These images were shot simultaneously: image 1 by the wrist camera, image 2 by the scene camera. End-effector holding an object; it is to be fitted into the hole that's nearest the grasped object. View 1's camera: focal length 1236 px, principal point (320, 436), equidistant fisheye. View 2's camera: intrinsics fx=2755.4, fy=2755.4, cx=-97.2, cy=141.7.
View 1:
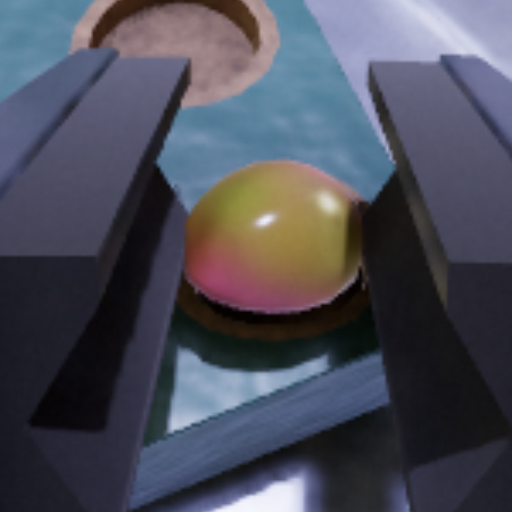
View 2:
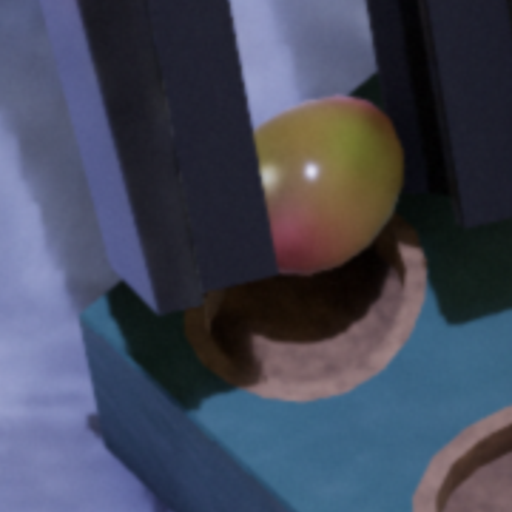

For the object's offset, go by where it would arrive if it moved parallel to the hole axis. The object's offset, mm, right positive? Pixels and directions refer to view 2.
1.4 mm
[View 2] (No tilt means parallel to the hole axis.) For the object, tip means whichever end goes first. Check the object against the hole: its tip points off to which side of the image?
Right
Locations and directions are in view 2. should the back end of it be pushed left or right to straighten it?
right
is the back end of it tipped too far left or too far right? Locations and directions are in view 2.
left
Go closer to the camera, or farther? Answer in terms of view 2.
Closer.
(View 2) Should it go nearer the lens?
Yes
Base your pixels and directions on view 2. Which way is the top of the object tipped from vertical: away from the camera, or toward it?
toward
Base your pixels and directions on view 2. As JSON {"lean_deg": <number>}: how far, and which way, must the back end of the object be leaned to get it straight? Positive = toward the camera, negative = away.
{"lean_deg": -6}
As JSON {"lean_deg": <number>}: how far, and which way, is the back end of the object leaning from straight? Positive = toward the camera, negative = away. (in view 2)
{"lean_deg": 6}
